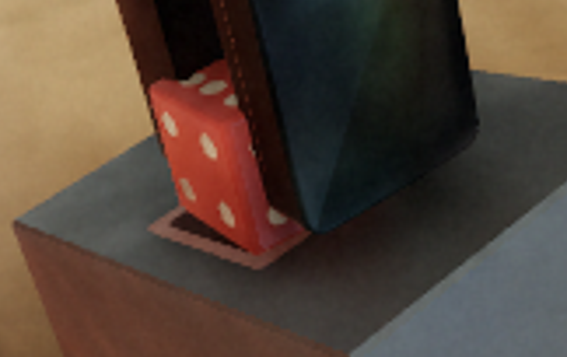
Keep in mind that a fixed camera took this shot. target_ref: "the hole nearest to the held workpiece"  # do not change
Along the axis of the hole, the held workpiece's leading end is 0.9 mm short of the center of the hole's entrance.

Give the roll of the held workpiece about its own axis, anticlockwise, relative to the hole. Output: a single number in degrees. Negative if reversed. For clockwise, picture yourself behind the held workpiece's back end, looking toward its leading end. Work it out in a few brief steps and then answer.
Across its leading end, its midline runs from [216, 234] to [334, 171]
Matched to the hole, that would run from [223, 237] to [327, 168]
So it's rolled about 9° clockwise
So: -9

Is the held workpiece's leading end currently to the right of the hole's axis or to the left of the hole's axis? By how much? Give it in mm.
right, 1.1 mm

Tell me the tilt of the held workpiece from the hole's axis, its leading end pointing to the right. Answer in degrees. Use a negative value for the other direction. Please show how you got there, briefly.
Leading end at [276, 202]
10 mm back along its center line: [254, 113]
If it were straight, that would be at [247, 112]
The difference has a component of 6.4 px to the right
At about 10.49 px/mm, that's 6.4 / 10.49 = 0.6 mm
Its back end leans asin(0.6 / 10) = 3° that way, so its leading end points to the left
So: -3

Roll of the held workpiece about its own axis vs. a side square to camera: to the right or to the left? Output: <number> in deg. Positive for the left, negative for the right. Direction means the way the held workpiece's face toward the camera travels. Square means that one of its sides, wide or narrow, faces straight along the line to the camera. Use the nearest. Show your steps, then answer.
Across its leading end, its midline runs from [216, 234] to [334, 171]
Square to the camera, that would run from [205, 218] to [348, 185]
So it's rolled about 28° to the right
So: -28

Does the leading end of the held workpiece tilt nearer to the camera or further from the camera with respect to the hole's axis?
further

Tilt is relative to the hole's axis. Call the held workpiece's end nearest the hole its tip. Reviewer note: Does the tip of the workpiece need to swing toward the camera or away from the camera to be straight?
The tip needs to swing 3° toward the camera.

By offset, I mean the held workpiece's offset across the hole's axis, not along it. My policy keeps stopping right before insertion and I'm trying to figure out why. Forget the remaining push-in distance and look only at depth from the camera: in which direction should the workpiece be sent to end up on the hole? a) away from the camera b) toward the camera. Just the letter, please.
a

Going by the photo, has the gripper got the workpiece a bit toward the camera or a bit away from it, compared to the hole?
A bit toward the camera, 2.4 mm.
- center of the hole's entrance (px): [265, 202]
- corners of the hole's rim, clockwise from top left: [165, 224], [269, 155], [369, 180], [260, 257]
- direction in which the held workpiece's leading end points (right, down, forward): [0.26, 0.90, 0.35]
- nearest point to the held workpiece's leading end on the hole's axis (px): [262, 195]
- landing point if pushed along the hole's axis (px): [279, 210]
